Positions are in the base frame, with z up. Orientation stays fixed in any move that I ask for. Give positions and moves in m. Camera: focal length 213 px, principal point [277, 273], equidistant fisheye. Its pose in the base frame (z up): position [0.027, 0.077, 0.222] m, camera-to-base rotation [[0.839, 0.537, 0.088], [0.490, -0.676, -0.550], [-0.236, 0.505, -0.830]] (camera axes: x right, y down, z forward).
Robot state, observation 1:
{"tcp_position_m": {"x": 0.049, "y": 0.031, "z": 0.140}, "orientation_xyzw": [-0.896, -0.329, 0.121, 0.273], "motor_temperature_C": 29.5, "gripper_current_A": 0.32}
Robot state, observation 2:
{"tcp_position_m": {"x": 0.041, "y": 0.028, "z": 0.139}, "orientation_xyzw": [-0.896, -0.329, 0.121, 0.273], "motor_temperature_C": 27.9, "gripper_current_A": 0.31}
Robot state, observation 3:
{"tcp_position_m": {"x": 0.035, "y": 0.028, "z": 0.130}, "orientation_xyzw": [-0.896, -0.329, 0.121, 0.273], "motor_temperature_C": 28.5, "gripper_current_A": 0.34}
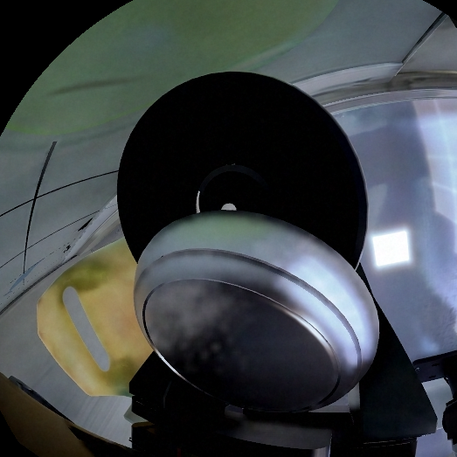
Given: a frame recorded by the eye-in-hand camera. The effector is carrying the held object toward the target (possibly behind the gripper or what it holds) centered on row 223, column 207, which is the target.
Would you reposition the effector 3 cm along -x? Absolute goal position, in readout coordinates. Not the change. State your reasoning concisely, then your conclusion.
Now at {"x": 0.035, "y": 0.028, "z": 0.130}
Move by {"x": -0.030, "y": 0.000, "z": 0.000}
x: 0.035 - 0.030 = 0.005
y: 0.028 + 0.000 = 0.028
z: 0.130 + 0.000 = 0.130
Answer: {"x": 0.005, "y": 0.028, "z": 0.130}
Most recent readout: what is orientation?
[-0.896, -0.329, 0.121, 0.273]
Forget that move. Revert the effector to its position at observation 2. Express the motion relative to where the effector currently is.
{"x": 0.006, "y": 0.000, "z": 0.009}
